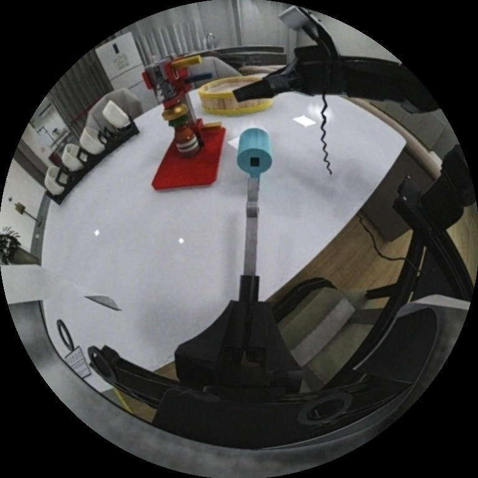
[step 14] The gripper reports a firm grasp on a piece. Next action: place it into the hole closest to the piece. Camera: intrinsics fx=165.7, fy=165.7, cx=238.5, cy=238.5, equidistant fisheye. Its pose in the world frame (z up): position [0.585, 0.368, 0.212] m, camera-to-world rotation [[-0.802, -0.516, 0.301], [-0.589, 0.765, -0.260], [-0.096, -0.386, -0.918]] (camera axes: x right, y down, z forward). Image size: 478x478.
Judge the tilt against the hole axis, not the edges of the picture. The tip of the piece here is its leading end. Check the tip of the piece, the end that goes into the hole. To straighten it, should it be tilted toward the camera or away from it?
Away from it
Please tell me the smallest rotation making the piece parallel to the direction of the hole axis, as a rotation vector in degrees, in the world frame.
[7, 5, 1]
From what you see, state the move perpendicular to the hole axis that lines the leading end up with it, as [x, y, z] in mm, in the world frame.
[-0.2, -0.1, -0.6]
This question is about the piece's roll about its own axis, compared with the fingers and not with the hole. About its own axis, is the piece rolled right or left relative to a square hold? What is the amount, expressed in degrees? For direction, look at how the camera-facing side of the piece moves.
Unclear from this view: probably between 31° left and 3° left. I'd look again from closer, or from another side.
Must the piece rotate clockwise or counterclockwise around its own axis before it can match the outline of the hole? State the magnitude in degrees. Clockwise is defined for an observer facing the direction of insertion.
Unclear from this view: somewhere between 26° clockwise and 3° counterclockwise. A closer look or another angle would help.
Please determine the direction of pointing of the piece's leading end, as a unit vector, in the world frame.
[0.52, -0.84, 0.15]
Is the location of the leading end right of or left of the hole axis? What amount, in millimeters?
Left, 0.3 mm
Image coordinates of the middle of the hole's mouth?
(254, 162)
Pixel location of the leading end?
(254, 181)
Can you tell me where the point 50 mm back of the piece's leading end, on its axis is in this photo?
(252, 227)
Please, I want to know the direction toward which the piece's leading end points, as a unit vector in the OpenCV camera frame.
[0.06, -0.97, 0.23]
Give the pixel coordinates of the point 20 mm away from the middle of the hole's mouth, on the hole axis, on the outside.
(254, 174)
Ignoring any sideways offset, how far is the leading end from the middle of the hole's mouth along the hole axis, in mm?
31.0 mm
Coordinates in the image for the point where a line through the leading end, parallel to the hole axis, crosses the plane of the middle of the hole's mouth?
(254, 161)
